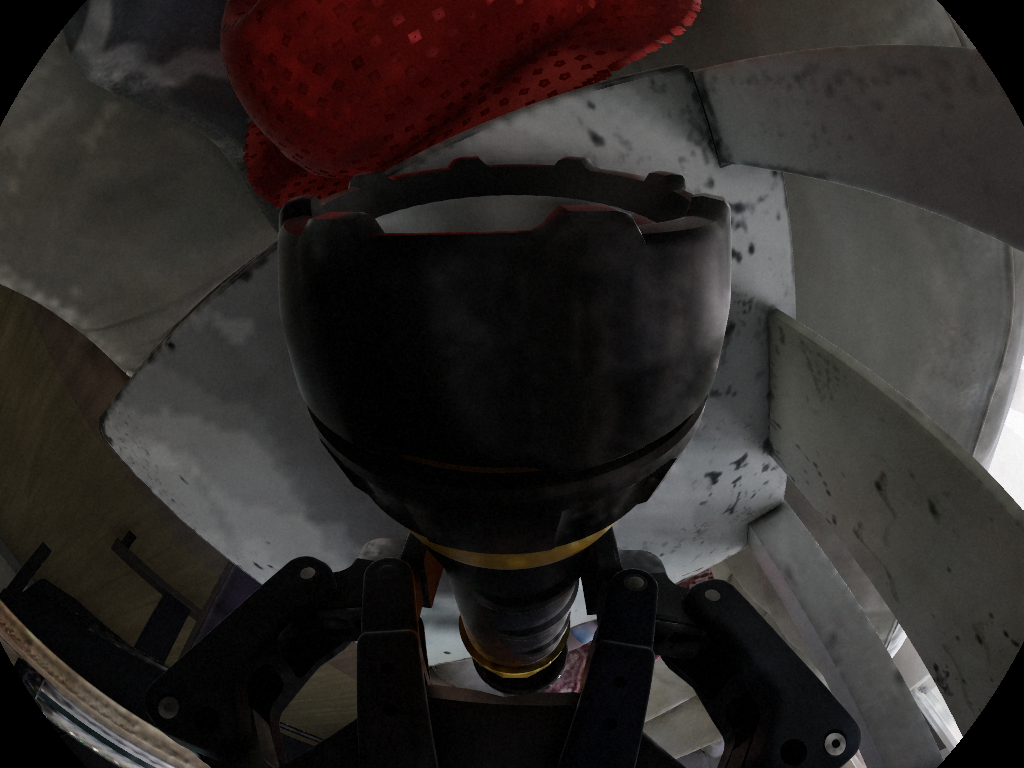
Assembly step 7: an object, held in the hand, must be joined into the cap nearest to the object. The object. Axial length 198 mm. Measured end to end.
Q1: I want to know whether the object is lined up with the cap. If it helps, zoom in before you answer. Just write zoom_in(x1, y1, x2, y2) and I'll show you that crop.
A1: zoom_in(330, 378, 720, 768)
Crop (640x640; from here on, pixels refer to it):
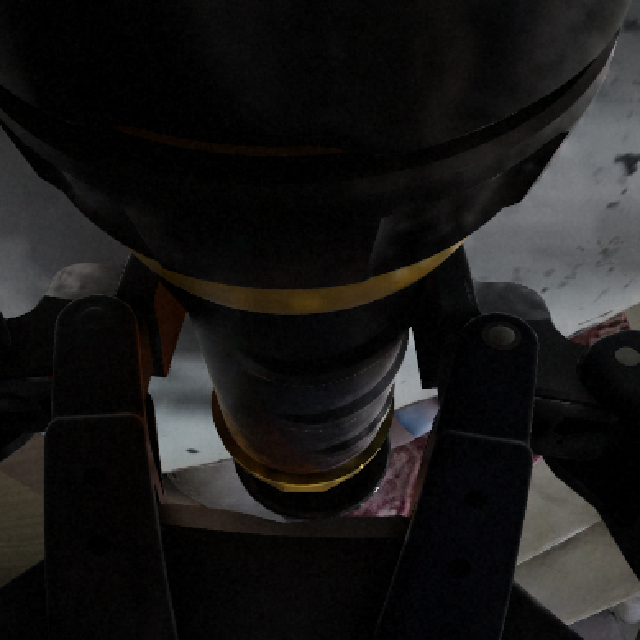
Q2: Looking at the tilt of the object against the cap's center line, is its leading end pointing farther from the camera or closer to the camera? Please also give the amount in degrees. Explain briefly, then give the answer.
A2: If it were straight, the object would be seen about 19° from end-on
It's seen about 16° from end-on
Its tail end leans 19 - 16 = 3° closer to the camera, so its leading end points farther from the camera
=> farther, 3°
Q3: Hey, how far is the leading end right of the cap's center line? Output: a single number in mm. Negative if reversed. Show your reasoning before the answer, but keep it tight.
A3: Leading end at x=303, y=424, cap at x=311, y=447
Gap along the axis ≈ 19.0 mm
Pushed straight in, it lands at x=304, y=441
Its miss has a component of 7.6 px left
Scale that way ≈ 3.04 px/mm
Offset = 7.6 / 3.04 = 2.5 mm
=> -2.5
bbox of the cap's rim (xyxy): [239, 385, 382, 512]
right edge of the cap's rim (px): x=383, y=444
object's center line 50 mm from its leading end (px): x=301, y=370
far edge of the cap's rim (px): x=310, y=384
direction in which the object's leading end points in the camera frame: [0.02, 0.79, 0.61]
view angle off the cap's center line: 17°
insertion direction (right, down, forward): [0.01, 0.83, 0.56]
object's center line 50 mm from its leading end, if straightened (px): x=301, y=360
